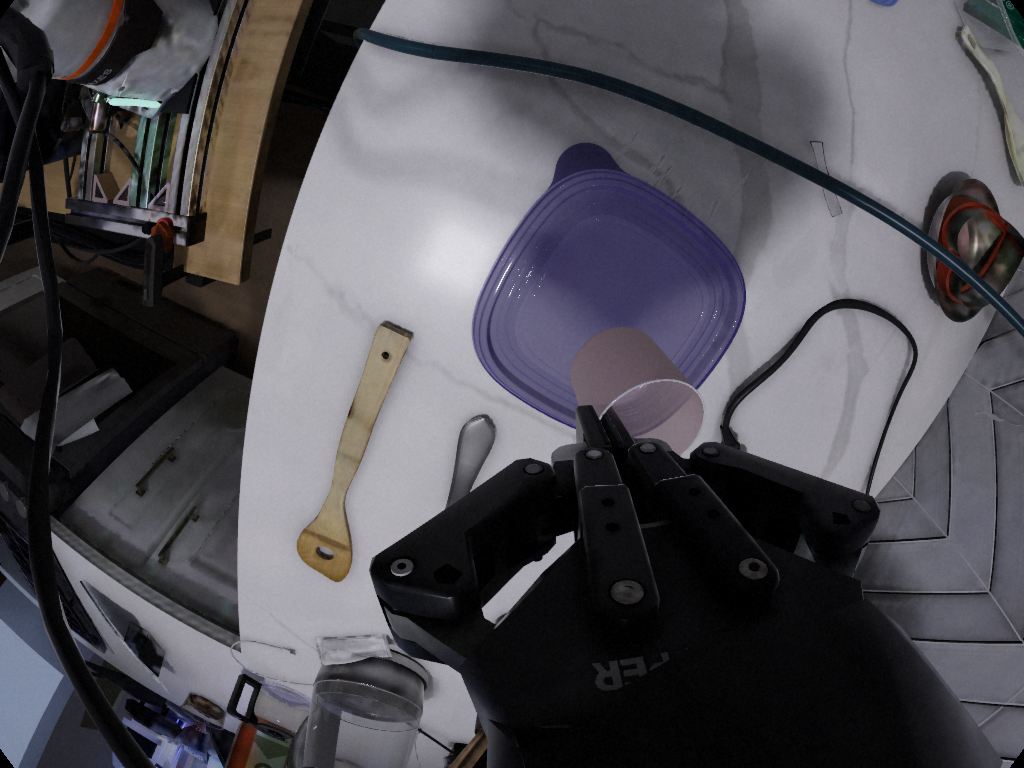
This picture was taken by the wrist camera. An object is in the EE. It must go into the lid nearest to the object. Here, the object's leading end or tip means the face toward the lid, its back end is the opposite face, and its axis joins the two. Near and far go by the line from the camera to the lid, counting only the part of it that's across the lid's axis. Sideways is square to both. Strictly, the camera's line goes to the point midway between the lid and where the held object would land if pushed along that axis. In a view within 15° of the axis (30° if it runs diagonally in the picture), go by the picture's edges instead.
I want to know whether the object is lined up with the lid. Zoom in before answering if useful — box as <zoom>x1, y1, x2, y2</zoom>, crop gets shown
<zoom>370, 30, 930, 590</zoom>
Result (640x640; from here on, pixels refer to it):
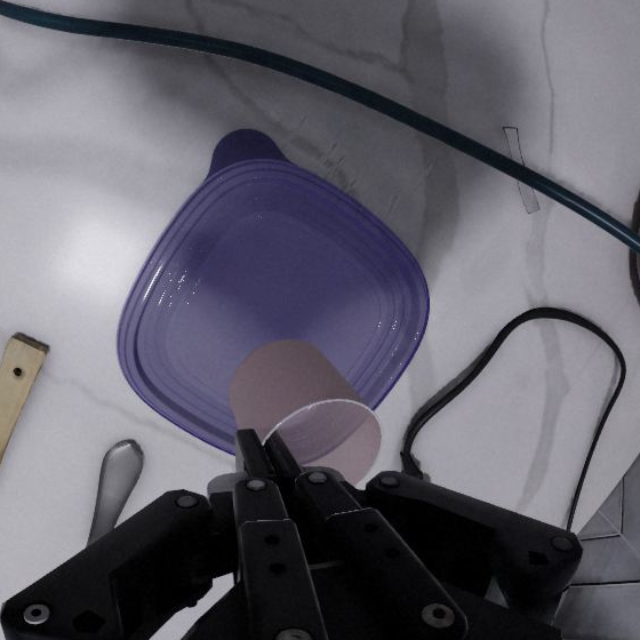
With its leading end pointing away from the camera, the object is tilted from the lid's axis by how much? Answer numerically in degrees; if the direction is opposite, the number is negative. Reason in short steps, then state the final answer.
If it were straight, the object would be seen about 27° from end-on
It's seen about 37° from end-on
Its back end leans 37 - 27 = 10° farther from the camera, so its leading end points closer to the camera
=> -10
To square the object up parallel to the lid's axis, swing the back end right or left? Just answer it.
Left
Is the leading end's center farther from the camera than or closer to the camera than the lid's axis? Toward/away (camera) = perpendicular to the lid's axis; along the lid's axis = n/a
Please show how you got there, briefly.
Leading end at [279, 384], lid at [283, 333]
Gap along the axis ≈ 78.3 mm
Pushed straight in, it lands at [250, 326]
Its miss has a component of 22.9 px closer to the camera
Scale that way ≈ 1.66 px/mm
Offset = 22.9 / 1.66 = 13.8 mm
=> Closer
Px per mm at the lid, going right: 1.7
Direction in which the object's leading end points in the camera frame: [-0.11, -0.55, 0.83]
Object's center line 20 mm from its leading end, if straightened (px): [290, 406]
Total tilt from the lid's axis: 10 degrees
